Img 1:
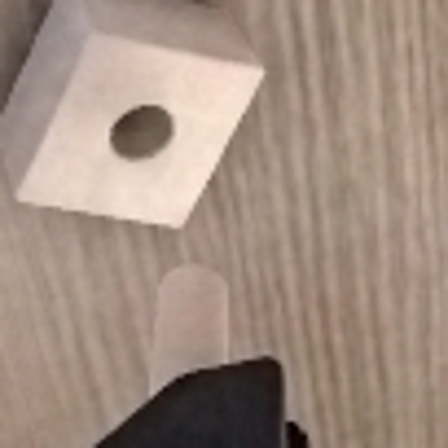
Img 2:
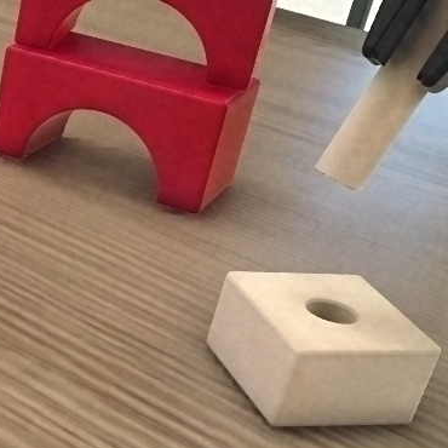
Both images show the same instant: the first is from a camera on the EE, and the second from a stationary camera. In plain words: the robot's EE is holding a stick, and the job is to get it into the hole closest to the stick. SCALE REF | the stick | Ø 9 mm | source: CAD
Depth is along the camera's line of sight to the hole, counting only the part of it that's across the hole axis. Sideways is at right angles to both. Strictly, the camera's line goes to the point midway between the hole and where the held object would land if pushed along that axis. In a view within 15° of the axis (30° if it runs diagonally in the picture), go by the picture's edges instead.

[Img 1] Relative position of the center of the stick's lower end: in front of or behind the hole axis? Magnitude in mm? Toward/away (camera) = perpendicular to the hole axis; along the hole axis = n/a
Behind, 7 mm

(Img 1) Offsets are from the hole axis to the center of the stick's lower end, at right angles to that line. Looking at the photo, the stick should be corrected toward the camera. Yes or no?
Yes

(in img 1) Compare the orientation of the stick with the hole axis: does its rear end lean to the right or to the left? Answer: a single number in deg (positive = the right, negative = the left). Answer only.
-18

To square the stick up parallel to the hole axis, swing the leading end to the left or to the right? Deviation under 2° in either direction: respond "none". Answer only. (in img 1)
Left

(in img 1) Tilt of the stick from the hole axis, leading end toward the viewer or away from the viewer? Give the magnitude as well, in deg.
Away, 12°

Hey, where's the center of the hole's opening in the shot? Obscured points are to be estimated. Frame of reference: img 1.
(143, 134)

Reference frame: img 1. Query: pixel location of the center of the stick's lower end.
(193, 291)

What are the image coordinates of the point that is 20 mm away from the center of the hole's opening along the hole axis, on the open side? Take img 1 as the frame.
(186, 229)

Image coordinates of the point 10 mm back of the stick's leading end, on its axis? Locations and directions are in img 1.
(190, 348)

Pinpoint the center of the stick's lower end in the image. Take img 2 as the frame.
(336, 180)

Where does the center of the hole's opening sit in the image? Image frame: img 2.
(332, 309)

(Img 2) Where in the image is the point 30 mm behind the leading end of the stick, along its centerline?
(438, 26)

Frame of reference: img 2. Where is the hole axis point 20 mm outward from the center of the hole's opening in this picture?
(368, 212)

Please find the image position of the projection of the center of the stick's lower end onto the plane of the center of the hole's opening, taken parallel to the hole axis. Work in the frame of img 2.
(298, 291)

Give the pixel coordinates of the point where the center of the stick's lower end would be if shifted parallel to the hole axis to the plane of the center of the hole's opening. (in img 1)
(143, 176)

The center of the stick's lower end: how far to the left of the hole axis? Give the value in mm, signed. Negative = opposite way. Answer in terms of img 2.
7

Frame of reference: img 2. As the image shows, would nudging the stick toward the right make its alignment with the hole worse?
No
